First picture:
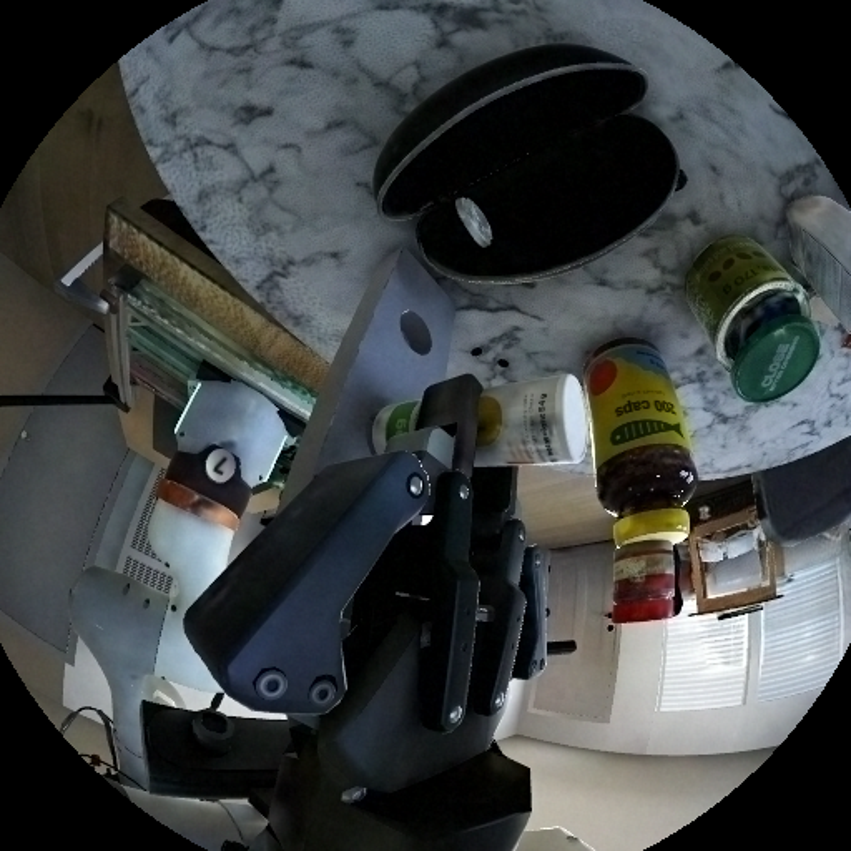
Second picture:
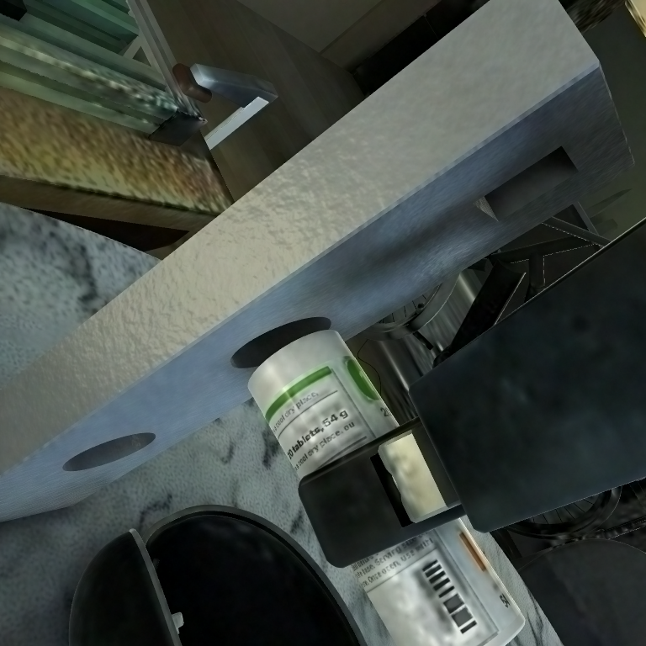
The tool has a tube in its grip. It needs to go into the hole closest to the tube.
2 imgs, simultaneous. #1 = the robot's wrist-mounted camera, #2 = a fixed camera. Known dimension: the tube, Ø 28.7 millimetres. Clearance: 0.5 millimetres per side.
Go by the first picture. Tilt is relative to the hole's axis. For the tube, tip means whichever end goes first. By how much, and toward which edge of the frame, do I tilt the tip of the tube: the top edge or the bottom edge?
7° toward the bottom edge

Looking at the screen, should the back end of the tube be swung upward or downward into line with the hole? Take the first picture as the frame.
upward

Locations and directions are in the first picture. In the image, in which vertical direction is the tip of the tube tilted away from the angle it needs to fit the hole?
Up

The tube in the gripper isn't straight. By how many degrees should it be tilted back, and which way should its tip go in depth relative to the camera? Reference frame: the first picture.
6°, tip toward the camera

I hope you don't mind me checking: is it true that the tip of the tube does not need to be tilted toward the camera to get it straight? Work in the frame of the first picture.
No

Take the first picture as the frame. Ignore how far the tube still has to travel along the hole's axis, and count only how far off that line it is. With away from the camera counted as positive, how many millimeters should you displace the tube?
2 mm

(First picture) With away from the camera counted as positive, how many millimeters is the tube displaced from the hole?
-2 mm
